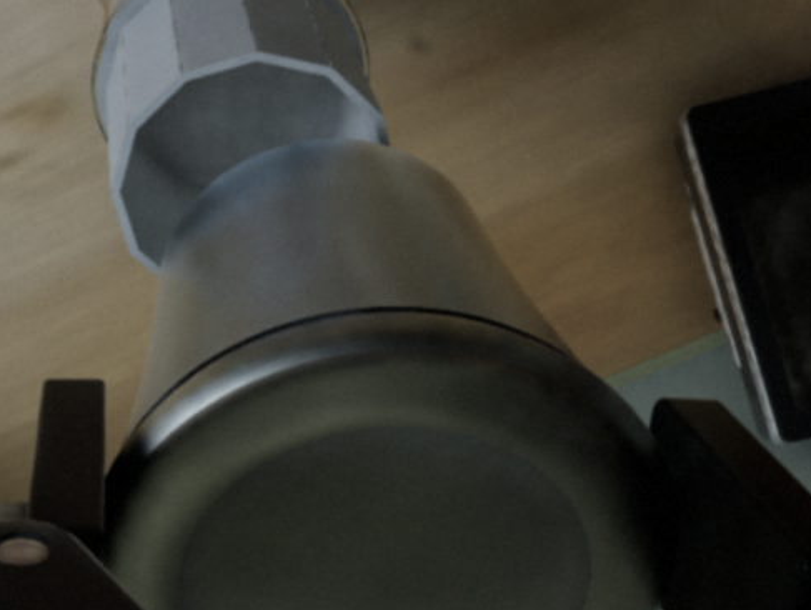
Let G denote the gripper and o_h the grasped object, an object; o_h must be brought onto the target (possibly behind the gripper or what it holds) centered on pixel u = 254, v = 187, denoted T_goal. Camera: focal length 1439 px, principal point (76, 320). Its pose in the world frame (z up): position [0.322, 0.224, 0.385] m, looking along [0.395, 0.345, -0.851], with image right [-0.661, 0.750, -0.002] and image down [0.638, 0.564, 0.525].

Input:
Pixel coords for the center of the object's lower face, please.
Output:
(322, 285)
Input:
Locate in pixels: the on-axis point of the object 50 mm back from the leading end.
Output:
(366, 509)
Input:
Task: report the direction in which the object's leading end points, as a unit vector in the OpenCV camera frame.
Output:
[0.04, -0.55, 0.84]
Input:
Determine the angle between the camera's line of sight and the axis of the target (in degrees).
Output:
27°
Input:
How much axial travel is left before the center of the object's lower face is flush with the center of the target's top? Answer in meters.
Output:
0.0097 m
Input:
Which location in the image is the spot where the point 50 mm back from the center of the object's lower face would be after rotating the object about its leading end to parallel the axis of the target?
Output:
(383, 500)
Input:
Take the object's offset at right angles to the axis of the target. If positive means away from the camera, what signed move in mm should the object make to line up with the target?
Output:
-13.4 mm
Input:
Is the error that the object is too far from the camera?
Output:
Yes
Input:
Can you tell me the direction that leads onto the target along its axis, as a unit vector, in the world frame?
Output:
[0.00, 0.00, -1.00]
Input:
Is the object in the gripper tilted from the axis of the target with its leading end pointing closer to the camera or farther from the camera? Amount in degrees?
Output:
Closer, 1°
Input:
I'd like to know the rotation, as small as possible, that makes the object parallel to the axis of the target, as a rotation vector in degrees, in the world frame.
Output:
[-1, -3, 0]
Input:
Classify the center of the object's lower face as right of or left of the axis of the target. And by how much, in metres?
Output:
Right, 0.0061 m
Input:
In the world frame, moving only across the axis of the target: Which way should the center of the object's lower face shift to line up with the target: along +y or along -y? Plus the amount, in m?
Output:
-y, 0.0146 m
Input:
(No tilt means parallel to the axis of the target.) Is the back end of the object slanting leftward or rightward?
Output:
It slants leftward.
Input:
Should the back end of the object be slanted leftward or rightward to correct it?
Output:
It should be slanted rightward.
